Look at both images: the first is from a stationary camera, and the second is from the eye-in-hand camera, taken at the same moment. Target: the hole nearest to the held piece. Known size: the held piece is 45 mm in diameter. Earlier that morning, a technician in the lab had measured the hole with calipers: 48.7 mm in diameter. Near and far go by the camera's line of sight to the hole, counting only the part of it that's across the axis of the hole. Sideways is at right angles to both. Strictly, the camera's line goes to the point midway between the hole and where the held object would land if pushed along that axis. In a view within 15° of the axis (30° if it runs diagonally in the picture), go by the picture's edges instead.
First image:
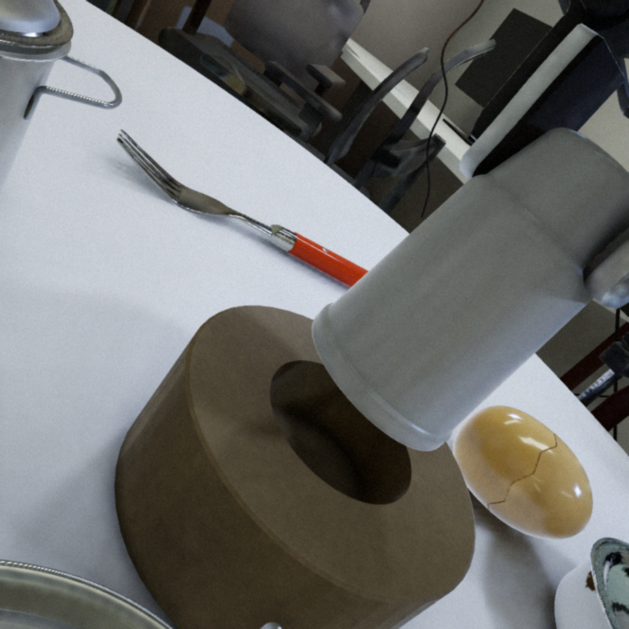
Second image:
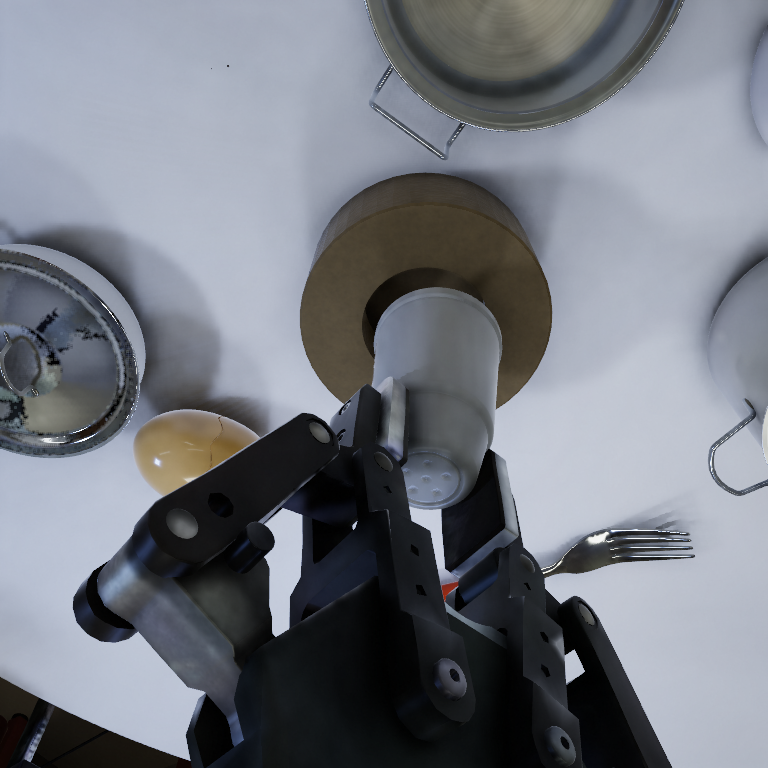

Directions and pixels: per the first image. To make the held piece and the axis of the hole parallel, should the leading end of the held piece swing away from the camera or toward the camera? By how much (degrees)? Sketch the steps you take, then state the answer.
Leading end at (375, 380)
50 mm back along its center line: (528, 239)
If it were straight, that would be at (517, 231)
The difference has a component of 2.9 px away from the camera
At about 0.51 px/mm, that's 2.9 / 0.51 = 5.7 mm
Its back end leans asin(5.7 / 50) = 7° that way, so its leading end points toward the camera
=> Away, 7°

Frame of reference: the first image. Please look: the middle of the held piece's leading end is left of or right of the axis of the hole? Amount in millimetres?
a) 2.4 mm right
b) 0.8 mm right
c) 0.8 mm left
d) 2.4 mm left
d

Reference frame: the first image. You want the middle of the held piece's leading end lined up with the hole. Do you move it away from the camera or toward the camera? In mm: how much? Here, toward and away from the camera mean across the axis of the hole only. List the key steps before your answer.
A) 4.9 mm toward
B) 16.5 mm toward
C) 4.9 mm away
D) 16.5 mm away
The first image: leading end at (375, 380), hole at (343, 425)
The second image: leading end at (437, 341), hole at (425, 327)
Let g be the gap along the axis, d the offset away from the first image's camera, and s the offset to the right in the first image
s ≈ -2.4 mm
In the first image it looks 14.0 mm out along the axis: 0.85 g + 0.53 d = 14.0
In the second image it looks 5.4 mm out along the axis: 0.44 g + 0.82 d - 0.35 s = 5.4
Solving: g = 19.5 mm, d = -4.9 mm
=> C

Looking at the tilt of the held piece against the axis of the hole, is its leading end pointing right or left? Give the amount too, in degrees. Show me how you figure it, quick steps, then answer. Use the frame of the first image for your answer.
Leading end at (375, 380)
50 mm back along its center line: (528, 239)
If it were straight, that would be at (517, 231)
The difference has a component of 13.2 px right
At about 4.59 px/mm, that's 13.2 / 4.59 = 2.9 mm
Its back end leans asin(2.9 / 50) = 3° that way, so its leading end points left
=> Left, 3°

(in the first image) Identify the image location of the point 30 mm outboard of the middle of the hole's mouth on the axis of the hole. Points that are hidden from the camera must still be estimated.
(412, 354)

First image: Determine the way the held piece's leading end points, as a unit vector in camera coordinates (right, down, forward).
[-0.65, 0.68, 0.34]

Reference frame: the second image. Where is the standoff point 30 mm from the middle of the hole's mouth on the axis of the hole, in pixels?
(427, 365)

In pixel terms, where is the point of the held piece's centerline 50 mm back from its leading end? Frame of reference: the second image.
(429, 431)

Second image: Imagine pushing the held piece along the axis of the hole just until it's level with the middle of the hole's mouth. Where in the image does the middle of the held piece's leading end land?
(435, 317)

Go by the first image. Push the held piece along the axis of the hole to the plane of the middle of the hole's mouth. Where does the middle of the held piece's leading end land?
(330, 427)

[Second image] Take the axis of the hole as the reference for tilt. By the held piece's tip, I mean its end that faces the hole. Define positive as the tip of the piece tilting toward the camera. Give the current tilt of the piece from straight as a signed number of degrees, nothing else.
5
